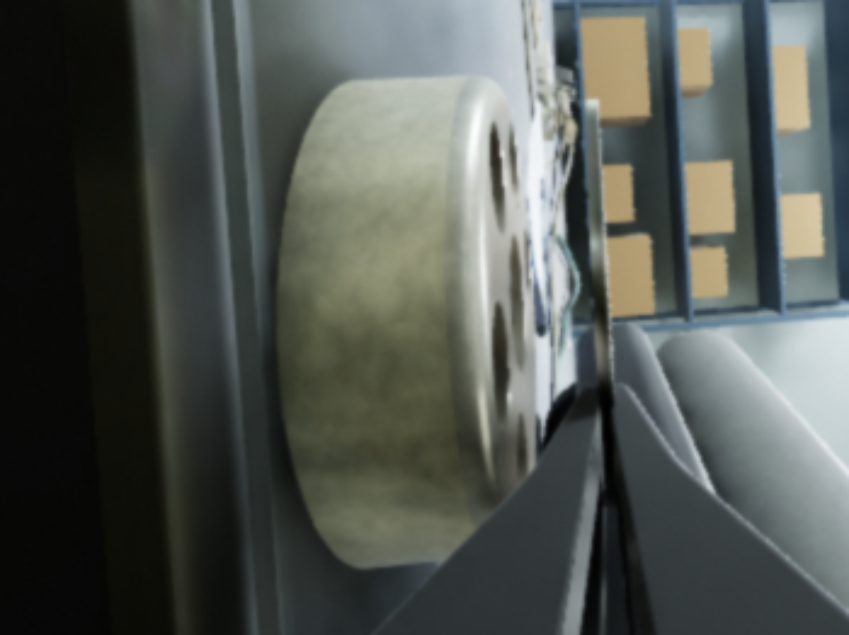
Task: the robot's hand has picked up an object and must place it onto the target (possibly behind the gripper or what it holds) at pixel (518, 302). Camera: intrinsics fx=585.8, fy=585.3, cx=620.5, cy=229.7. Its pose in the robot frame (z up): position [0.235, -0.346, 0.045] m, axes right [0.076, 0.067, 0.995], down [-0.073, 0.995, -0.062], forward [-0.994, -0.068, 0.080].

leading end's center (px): (598, 296)
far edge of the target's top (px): (534, 300)
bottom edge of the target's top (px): (530, 526)
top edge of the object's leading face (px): (588, 109)
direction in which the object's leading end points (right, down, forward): [-1.00, 0.06, -0.03]
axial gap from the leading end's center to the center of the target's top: 1.9 cm
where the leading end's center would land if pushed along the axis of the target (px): (518, 302)
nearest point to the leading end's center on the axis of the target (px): (598, 296)
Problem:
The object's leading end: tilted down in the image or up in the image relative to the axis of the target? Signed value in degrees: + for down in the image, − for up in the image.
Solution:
-0.6
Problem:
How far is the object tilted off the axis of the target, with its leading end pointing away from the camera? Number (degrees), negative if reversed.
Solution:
3.1
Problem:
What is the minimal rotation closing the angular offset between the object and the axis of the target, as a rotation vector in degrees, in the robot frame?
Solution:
[1, -3, 0]
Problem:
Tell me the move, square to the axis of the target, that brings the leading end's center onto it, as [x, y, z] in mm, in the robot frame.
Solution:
[-0.6, 0.0, 0.0]
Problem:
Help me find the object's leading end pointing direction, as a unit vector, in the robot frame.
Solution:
[-0.05, -0.01, -1.00]
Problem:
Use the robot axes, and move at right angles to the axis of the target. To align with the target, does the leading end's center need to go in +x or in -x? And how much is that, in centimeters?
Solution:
Unclear from this view: probably between 0.9 cm -x and 1.3 cm +x. I'd look again from closer, or from another side.
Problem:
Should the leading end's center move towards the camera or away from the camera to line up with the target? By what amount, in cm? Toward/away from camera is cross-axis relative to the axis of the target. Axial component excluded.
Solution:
Can't tell exactly from this view: probably between 1.7 cm towards and 0.7 cm away. I'd look again from closer, or from another side.
